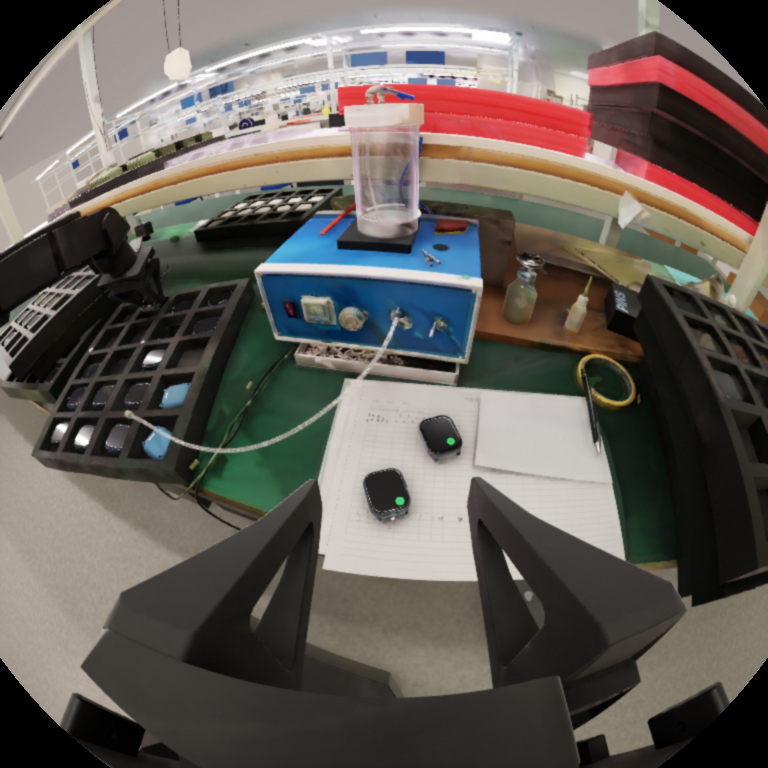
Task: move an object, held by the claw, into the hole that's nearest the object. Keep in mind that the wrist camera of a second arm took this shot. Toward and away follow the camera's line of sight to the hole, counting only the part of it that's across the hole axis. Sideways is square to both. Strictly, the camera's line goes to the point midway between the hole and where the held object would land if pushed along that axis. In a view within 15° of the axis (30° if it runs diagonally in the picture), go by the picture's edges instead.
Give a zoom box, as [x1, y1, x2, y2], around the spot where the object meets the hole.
[120, 260, 220, 360]
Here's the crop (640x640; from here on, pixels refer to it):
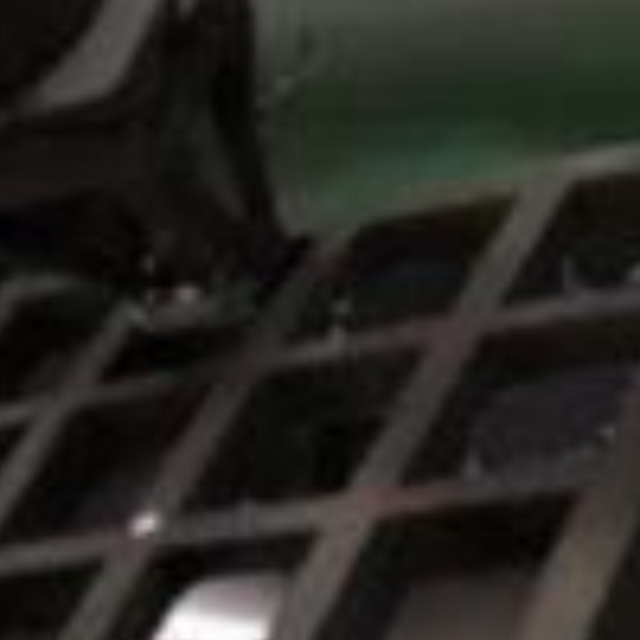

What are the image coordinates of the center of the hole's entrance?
(206, 307)

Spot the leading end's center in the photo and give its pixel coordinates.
(220, 293)

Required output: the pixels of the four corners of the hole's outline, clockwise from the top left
(177, 264), (324, 230), (239, 355), (90, 387)

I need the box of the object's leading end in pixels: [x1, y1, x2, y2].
[149, 249, 292, 337]

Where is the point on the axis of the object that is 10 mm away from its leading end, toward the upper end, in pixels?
(205, 267)

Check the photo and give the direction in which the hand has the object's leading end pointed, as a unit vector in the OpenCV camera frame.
[0.02, 0.60, 0.80]

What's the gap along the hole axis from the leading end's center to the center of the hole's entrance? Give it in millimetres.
3 mm

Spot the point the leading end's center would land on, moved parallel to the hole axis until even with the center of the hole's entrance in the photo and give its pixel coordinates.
(225, 301)
